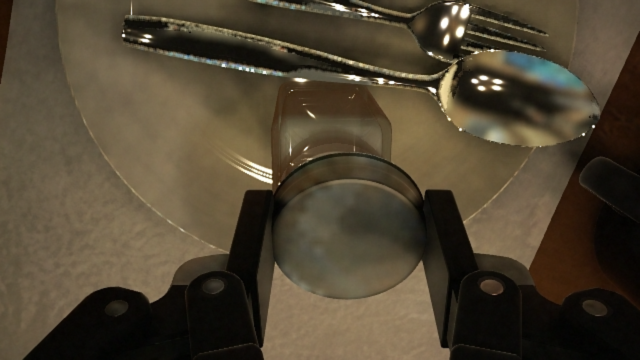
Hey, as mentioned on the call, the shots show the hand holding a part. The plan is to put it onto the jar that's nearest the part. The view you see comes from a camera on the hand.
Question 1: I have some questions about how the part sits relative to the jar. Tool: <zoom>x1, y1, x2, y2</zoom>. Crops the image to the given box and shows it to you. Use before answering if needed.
<zoom>210, 70, 500, 360</zoom>
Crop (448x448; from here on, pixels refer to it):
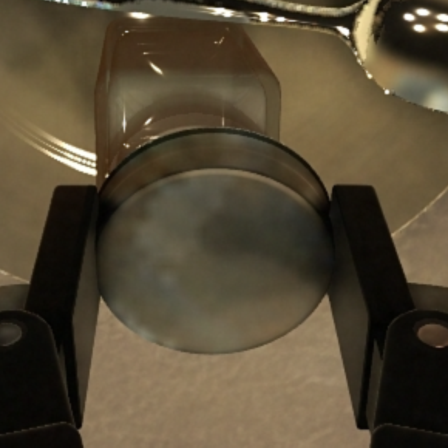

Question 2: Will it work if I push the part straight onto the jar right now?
Not yet. Tilt the part's back end 4.6° right and 15.0° closer to the camera, pivoting on its leading end. Move the part 2 mm left and 2 mm farther from the camera. Then slide it straight on.
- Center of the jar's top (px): x=193, y=202
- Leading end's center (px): x=211, y=228
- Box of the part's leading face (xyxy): [90, 124, 332, 318]
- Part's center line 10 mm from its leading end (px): x=213, y=263
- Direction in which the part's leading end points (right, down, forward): [0.00, -0.55, 0.84]
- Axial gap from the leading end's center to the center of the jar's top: 21 mm
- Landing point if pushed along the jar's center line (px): x=204, y=191
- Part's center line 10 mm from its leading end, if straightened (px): x=215, y=250
